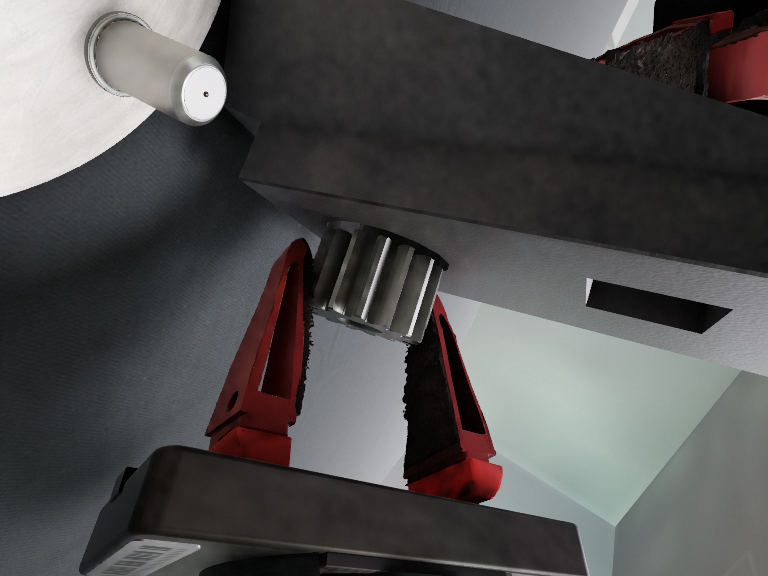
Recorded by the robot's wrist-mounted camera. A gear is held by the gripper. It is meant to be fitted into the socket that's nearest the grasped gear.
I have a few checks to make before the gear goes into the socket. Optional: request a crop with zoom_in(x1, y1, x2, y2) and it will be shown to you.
zoom_in(310, 190, 510, 390)
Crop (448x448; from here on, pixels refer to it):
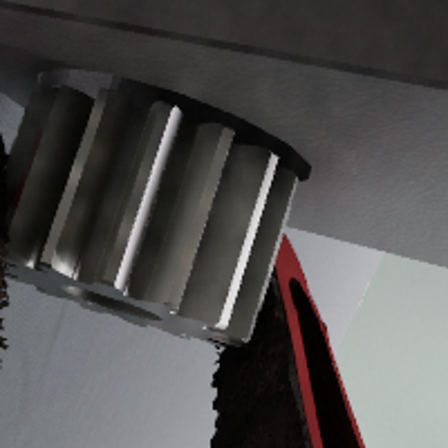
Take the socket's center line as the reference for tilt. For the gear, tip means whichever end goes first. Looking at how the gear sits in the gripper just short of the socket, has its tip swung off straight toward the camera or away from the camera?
Its tip has swung 3° away from the camera.
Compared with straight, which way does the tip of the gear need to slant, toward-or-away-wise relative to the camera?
Toward the camera
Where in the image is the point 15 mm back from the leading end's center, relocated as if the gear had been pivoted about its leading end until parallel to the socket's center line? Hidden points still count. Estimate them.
[130, 237]
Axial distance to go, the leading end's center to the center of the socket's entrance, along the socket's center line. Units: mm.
2 mm
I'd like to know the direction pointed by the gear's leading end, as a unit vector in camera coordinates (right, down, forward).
[0.30, -0.93, 0.19]
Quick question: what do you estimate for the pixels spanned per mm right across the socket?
6.7
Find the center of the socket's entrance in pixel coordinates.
[173, 130]
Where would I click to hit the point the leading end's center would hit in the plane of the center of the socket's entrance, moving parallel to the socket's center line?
[168, 131]
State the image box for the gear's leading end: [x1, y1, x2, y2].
[30, 83, 298, 196]
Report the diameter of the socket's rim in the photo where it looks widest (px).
290
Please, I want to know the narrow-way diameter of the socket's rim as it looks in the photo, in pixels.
66
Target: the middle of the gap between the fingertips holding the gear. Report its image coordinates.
[138, 184]
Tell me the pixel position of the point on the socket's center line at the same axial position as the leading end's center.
[168, 143]
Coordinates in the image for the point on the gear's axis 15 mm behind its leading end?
[132, 237]
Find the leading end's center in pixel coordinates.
[163, 144]
